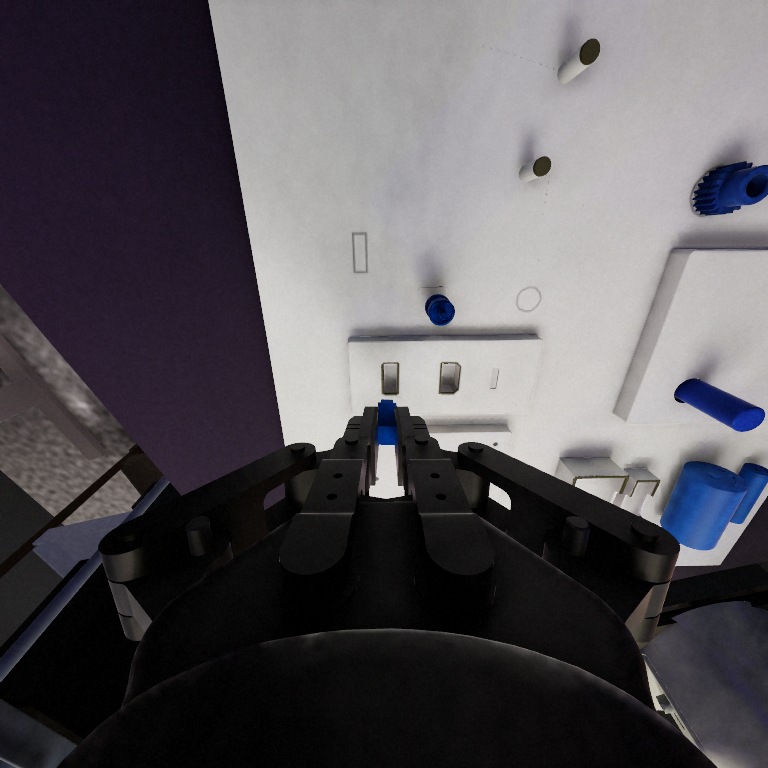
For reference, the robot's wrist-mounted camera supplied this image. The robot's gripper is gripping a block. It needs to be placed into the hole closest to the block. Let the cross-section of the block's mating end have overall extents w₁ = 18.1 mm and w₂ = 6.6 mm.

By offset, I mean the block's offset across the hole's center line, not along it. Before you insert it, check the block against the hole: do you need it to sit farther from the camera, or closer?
Closer

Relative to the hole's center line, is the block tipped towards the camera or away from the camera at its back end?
towards

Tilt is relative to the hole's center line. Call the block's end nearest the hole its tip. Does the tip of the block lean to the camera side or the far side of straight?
It leans to the far side, by 8.8°.

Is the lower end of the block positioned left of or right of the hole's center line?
left

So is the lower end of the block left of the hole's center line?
yes

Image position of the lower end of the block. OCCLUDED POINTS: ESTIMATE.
(387, 414)

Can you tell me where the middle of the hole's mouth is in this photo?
(390, 379)

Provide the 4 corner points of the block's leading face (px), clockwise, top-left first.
(381, 399), (392, 399), (393, 429), (381, 429)

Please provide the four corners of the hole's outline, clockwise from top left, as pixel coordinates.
(383, 364), (397, 363), (397, 393), (383, 393)

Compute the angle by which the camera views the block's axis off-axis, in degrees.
22.1 deg

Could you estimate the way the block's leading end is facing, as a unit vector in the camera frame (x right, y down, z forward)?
[0.00, -0.28, 0.96]

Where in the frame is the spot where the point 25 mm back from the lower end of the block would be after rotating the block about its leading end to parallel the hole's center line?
(388, 441)

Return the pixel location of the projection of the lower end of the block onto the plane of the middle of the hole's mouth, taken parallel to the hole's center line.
(385, 390)
